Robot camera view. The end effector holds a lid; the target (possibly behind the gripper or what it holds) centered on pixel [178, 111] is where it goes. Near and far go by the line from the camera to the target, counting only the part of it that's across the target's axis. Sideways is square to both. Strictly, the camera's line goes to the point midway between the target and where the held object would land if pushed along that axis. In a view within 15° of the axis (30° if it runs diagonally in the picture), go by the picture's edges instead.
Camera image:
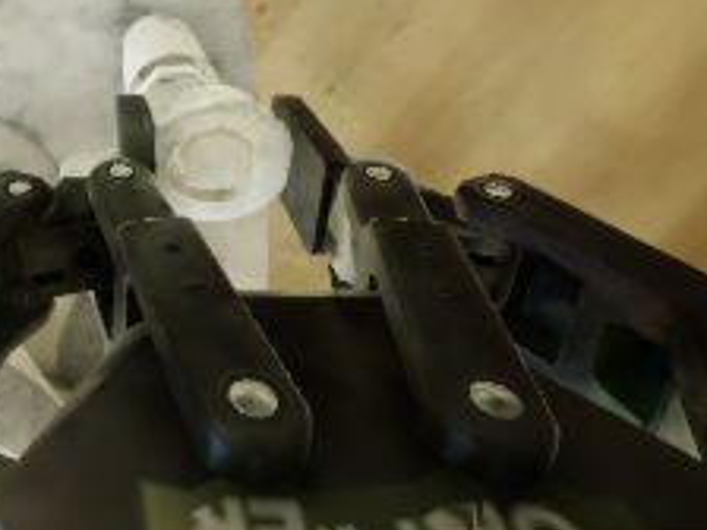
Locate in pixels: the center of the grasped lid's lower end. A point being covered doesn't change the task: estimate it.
(208, 133)
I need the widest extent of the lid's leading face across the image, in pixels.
119 px
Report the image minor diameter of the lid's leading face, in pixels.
91 px
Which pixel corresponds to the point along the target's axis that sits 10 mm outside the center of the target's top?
(181, 123)
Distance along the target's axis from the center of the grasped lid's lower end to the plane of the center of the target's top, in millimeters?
Hard to tell at this size: about 13 to 33 mm. A closer look would settle it.
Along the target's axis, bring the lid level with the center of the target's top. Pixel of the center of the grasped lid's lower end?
(198, 106)
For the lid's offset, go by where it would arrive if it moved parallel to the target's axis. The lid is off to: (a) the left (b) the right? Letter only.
b
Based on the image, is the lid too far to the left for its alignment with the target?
No
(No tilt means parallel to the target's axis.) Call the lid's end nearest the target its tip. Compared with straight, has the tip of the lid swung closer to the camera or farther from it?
closer
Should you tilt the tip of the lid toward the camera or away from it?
away
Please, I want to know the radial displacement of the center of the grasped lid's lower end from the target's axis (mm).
5.6 mm
